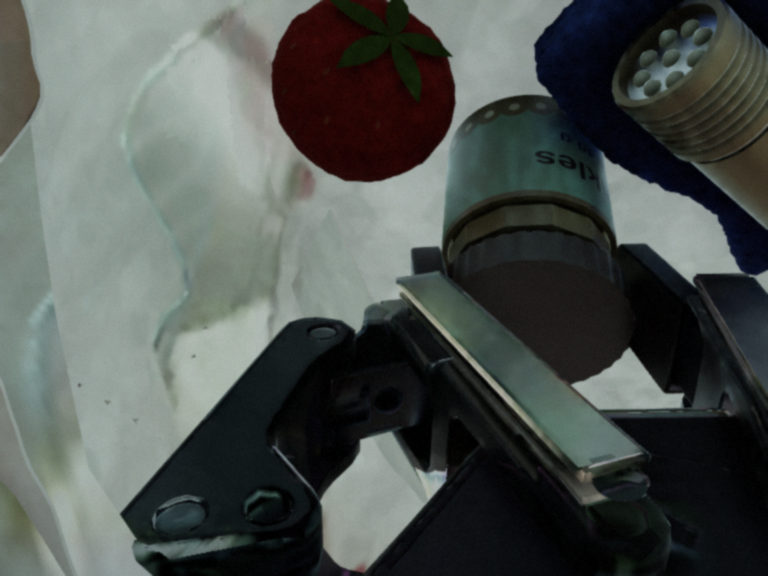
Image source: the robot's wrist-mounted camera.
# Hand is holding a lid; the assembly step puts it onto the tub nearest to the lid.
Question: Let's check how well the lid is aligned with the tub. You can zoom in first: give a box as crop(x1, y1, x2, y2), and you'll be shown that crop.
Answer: crop(380, 160, 670, 450)
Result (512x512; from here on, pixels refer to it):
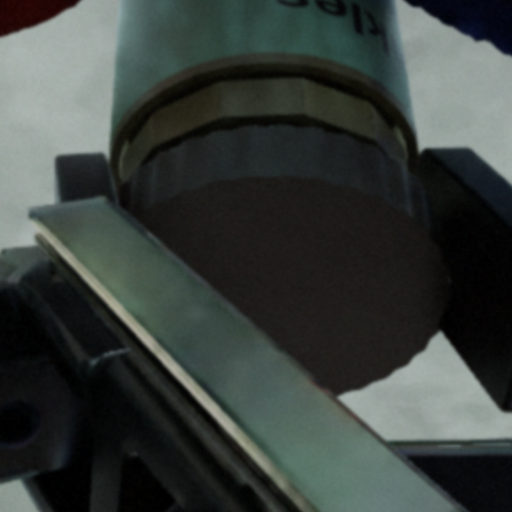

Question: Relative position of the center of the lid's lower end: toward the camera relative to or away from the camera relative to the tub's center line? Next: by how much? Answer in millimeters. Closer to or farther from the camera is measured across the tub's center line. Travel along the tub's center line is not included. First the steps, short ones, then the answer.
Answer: Leading end at (265, 251), tub at (261, 212)
Gap along the axis ≈ 7.7 mm
Pushed straight on, it lands at (263, 210)
Its miss has a component of 2.2 px toward the camera
Scale that way ≈ 4.2 px/mm
Offset = 2.2 / 4.2 = 0.5 mm
=> Toward, 0.5 mm

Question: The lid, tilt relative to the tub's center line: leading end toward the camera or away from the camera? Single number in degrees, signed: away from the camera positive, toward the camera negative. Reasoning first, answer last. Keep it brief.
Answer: If it were straight, the lid would be seen about 53° from end-on
It's seen about 47° from end-on
Its back end leans 53 - 47 = 6° toward the camera, so its leading end points away from the camera
=> 6

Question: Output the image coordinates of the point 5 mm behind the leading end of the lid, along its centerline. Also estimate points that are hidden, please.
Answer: (266, 277)

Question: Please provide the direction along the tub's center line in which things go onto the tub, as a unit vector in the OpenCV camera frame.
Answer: [0.11, -0.78, 0.61]

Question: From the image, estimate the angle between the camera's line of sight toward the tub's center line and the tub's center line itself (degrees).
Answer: 51°

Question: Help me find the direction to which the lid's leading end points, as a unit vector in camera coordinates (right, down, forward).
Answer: [0.13, -0.71, 0.69]

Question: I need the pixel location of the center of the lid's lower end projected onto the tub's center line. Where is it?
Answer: (263, 253)

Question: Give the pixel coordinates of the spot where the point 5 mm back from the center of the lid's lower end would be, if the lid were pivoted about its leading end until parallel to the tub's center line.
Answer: (266, 279)

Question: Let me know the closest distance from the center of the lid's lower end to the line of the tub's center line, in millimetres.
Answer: 0.6 mm
